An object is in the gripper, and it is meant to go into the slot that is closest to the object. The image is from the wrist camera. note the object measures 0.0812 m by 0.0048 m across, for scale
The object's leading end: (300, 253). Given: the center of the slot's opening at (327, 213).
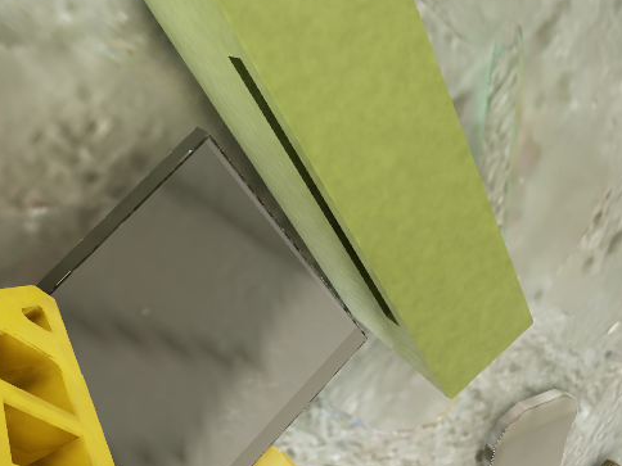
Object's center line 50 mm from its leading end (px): (140, 422)
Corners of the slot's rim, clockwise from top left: (227, 55), (240, 58), (401, 328), (386, 316)
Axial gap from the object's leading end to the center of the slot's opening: 10 mm
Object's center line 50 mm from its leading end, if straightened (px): (124, 403)
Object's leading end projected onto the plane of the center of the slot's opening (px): (334, 224)

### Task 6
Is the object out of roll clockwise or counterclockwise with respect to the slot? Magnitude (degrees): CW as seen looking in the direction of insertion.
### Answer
Clockwise, 9 deg

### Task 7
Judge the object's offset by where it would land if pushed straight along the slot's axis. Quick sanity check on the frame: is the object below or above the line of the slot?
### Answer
Below

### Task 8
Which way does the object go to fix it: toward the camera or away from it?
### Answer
Toward the camera, 3 mm.
